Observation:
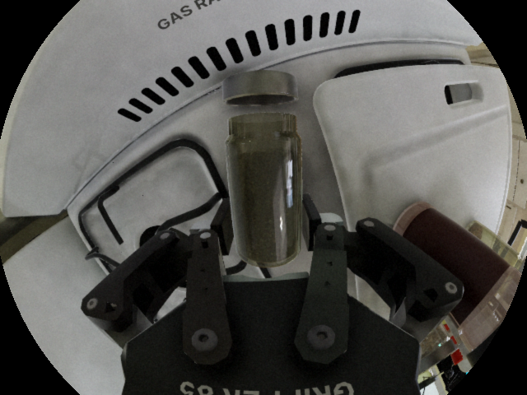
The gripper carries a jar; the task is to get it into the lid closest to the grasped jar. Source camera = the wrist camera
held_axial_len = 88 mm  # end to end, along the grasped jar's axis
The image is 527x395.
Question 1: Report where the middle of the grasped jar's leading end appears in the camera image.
(261, 118)
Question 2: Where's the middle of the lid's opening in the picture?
(260, 100)
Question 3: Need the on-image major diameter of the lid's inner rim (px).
68 px
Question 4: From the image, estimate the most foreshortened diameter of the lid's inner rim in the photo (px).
10 px
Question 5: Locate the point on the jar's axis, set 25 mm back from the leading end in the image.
(264, 159)
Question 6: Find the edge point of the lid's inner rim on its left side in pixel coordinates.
(226, 103)
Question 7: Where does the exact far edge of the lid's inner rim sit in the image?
(260, 105)
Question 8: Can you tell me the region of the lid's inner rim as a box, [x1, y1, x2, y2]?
[226, 94, 294, 105]
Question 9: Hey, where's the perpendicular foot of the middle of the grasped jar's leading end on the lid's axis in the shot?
(261, 118)
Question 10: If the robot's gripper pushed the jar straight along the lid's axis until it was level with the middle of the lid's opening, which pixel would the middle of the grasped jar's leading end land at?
(260, 99)
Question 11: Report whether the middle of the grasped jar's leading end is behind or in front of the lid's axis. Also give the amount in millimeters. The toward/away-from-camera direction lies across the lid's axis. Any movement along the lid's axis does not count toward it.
Can't tell exactly from this view: probably between 18.0 mm in front and 0.0 mm. I'd look again from closer, or from another side.
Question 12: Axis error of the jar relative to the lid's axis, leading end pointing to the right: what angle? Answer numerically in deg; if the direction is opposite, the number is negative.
0.3
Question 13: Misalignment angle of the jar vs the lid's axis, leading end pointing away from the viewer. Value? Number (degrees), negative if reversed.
5.3
